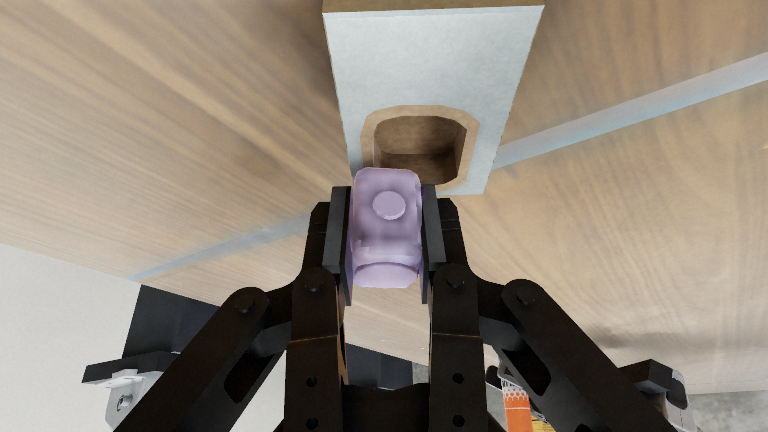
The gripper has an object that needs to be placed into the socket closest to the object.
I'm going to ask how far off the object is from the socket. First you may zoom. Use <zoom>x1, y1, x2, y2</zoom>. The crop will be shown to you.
<zoom>250, 50, 530, 330</zoom>
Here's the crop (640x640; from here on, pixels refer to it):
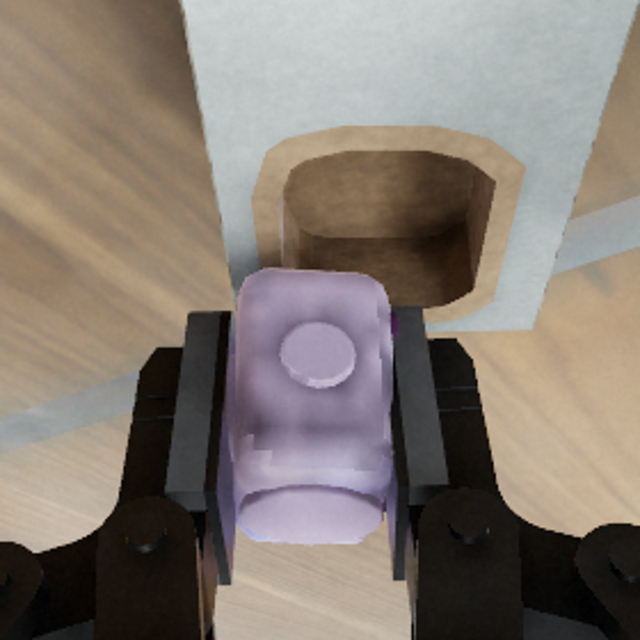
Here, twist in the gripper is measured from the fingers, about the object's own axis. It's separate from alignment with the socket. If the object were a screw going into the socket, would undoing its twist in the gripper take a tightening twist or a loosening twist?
It would take a loosening twist of 6 degrees.
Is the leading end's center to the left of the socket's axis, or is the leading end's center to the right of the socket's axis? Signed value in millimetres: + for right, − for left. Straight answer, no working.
-11.7
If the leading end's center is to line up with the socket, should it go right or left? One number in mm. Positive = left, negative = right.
-11.7
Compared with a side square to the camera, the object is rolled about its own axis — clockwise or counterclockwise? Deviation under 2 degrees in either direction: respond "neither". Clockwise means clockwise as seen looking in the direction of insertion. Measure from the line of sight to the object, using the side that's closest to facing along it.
clockwise
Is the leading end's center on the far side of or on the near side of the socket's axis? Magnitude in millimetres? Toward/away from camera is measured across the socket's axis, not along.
far side, 15.2 mm
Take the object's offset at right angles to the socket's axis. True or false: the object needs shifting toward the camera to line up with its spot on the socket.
True
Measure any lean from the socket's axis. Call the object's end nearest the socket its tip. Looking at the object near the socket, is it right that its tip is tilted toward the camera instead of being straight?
No
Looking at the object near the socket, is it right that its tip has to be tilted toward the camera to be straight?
Yes
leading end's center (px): x=308, y=319
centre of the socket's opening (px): x=382, y=239
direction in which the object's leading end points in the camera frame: [-0.01, -0.87, 0.50]
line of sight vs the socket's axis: 54 degrees
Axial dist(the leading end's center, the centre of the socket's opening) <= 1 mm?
no
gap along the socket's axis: 4.0 mm
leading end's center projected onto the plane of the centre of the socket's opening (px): x=308, y=297
